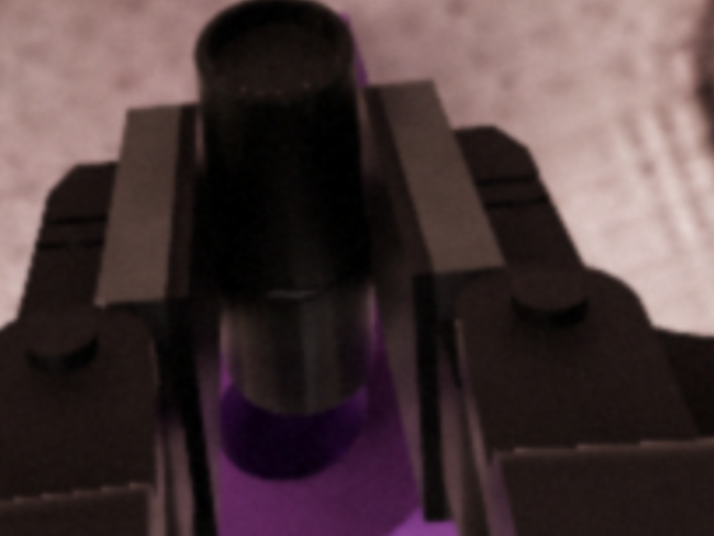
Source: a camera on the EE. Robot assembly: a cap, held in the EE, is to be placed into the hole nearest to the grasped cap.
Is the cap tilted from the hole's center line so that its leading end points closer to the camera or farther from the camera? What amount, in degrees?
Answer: Farther, 5 degrees

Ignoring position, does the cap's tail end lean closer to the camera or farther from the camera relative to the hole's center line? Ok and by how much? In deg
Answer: Closer, 5 degrees

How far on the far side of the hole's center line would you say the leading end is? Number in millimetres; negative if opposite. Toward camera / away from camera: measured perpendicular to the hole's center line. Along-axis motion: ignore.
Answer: +2.4

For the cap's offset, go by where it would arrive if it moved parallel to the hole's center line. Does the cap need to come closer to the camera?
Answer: Yes.

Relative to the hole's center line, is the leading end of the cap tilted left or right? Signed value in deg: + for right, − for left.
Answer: -11

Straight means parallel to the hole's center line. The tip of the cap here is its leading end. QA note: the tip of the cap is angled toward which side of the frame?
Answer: Left
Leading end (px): (299, 351)
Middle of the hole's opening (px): (290, 411)
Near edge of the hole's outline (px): (317, 472)
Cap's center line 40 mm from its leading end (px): (275, 76)
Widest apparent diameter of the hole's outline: 156 px
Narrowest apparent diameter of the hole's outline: 127 px
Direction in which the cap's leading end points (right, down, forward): [0.08, 0.71, 0.70]
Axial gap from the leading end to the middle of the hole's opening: 5.6 mm
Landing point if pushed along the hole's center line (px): (312, 381)
